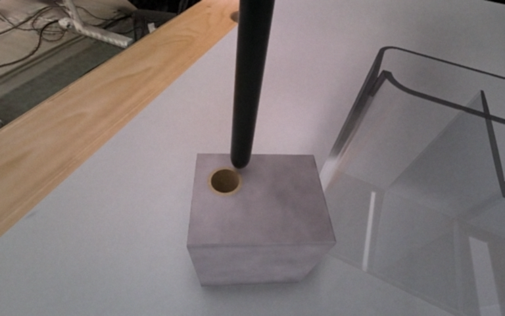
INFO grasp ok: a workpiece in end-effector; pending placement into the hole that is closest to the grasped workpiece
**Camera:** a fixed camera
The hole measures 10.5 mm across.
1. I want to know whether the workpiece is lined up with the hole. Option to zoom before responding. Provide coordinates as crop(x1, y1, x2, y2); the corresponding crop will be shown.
crop(190, 130, 290, 230)
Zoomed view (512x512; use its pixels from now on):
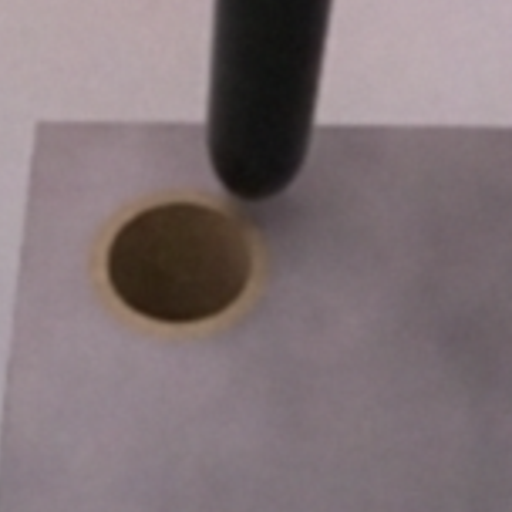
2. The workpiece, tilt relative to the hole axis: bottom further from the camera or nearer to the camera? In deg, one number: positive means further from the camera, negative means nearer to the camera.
-2
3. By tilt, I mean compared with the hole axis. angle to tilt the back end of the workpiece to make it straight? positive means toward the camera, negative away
+2°
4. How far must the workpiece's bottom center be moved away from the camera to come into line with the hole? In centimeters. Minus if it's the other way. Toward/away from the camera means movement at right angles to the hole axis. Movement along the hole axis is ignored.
-0.55
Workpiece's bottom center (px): (252, 189)
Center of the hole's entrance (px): (179, 260)
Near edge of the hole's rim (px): (176, 324)
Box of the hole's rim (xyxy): [106, 202, 252, 324]
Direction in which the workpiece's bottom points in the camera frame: [-0.11, 0.65, 0.76]
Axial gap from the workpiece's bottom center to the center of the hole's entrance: 0.15 cm
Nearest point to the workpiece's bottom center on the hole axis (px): (179, 249)
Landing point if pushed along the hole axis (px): (251, 201)
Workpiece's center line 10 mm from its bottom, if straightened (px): (258, 101)
